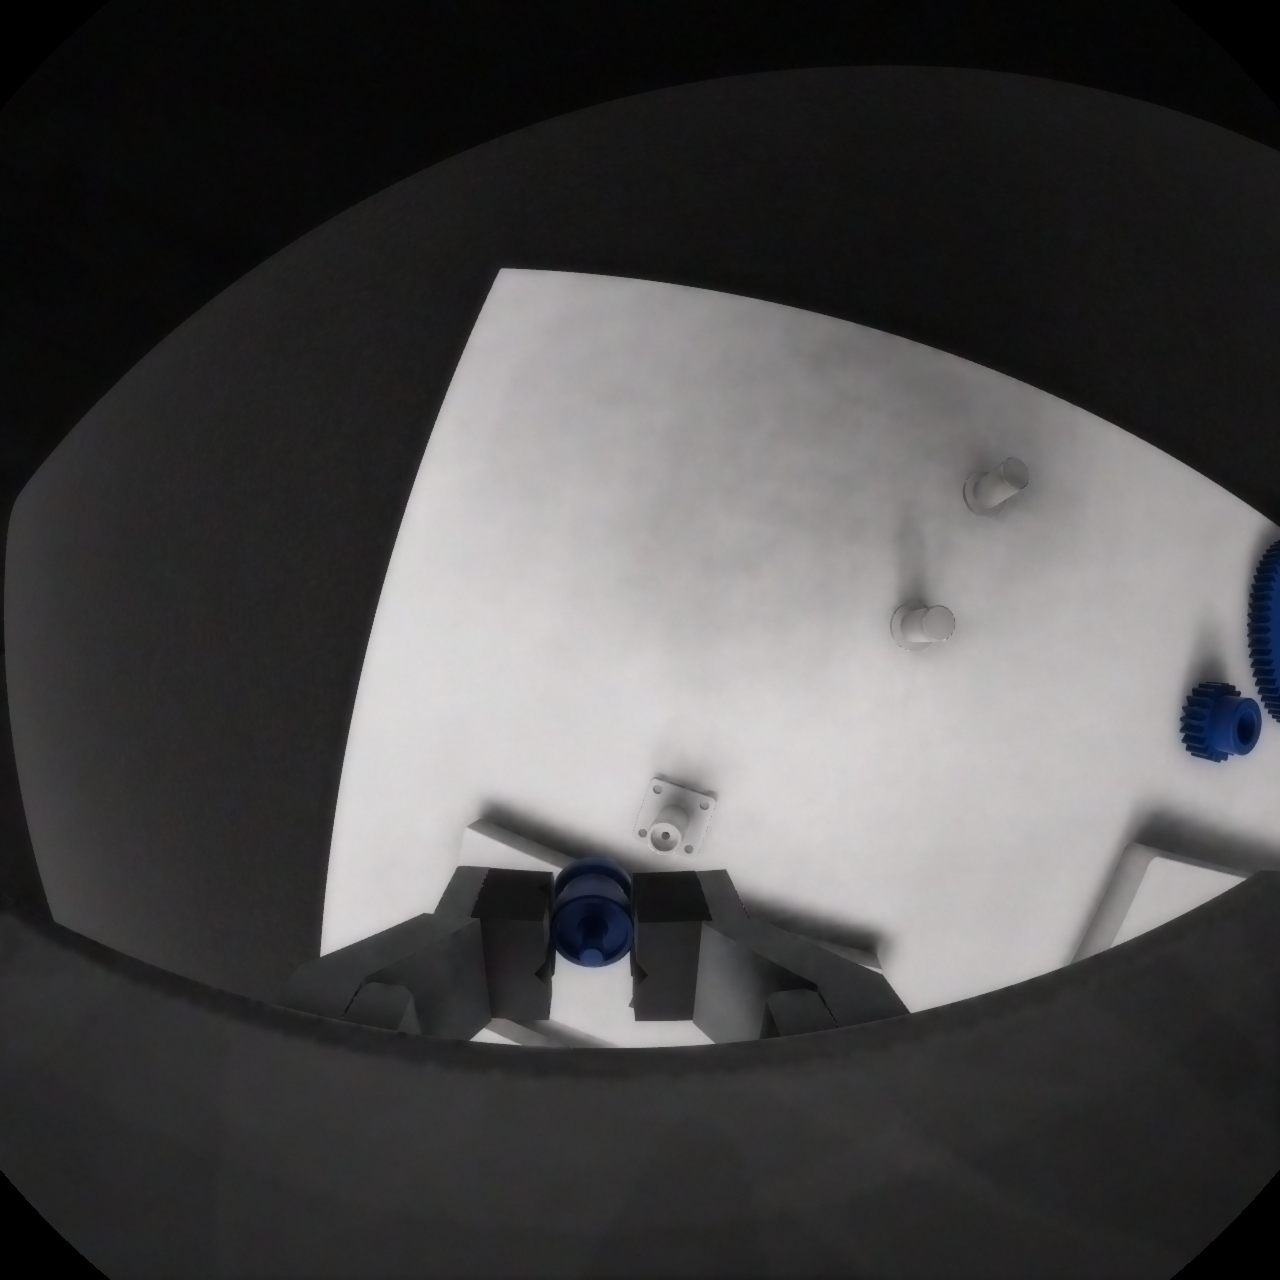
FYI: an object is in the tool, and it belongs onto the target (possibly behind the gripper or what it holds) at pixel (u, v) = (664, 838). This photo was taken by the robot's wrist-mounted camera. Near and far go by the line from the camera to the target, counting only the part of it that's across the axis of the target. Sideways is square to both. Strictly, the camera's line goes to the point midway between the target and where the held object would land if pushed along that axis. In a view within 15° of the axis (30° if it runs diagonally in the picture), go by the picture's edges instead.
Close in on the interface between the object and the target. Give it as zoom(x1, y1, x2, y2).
zoom(470, 790, 730, 1050)
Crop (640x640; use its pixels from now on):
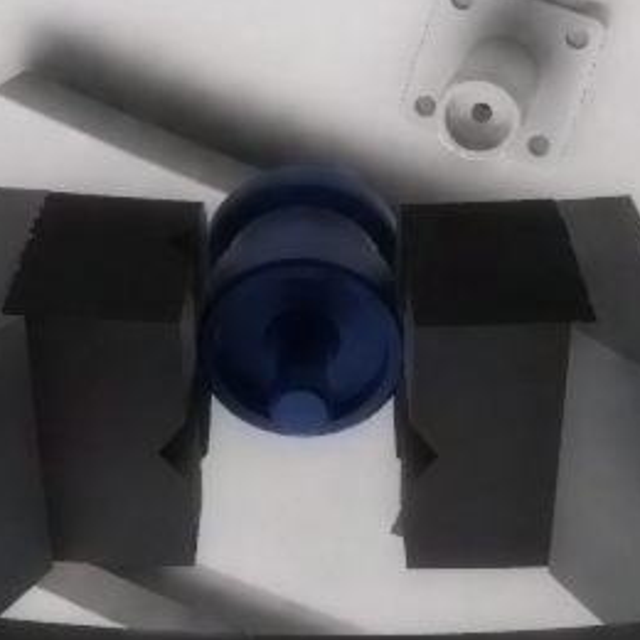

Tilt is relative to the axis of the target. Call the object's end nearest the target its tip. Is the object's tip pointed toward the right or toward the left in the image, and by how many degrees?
Toward the left, 13.3°

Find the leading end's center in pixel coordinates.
[304, 253]

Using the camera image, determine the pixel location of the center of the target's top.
[477, 120]

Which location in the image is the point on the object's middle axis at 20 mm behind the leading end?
[301, 391]

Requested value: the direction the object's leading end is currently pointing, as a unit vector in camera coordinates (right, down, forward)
[-0.07, 0.01, 1.00]

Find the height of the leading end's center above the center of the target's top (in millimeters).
32.9 mm

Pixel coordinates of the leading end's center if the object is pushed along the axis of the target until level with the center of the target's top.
[400, 112]

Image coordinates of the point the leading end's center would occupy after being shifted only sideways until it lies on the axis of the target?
[404, 266]
